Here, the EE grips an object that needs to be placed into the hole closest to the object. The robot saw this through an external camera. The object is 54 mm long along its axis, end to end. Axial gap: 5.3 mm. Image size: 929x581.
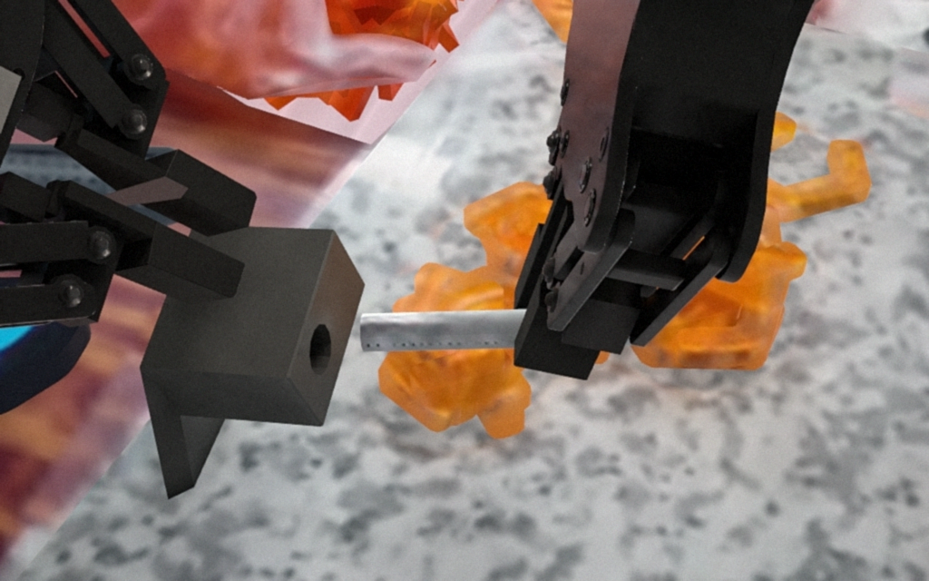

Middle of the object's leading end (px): (363, 332)
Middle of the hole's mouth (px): (320, 349)
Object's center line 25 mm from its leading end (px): (485, 329)
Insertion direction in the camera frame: [-0.94, -0.05, 0.33]
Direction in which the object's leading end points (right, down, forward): [-0.99, 0.03, 0.12]
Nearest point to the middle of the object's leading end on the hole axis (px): (344, 351)
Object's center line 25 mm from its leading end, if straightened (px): (479, 339)
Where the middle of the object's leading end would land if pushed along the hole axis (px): (339, 331)

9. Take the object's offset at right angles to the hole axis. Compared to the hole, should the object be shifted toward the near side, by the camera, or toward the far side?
Toward the near side, 8.9 mm.

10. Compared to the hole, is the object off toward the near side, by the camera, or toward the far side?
Toward the far side, 8.9 mm.

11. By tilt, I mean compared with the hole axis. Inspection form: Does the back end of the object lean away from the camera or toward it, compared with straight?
The back end leans 12.2° away from the camera.

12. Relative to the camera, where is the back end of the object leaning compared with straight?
Away from the camera

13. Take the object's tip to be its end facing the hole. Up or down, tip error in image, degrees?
Down 4.9°

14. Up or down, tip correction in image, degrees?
Up 4.9°
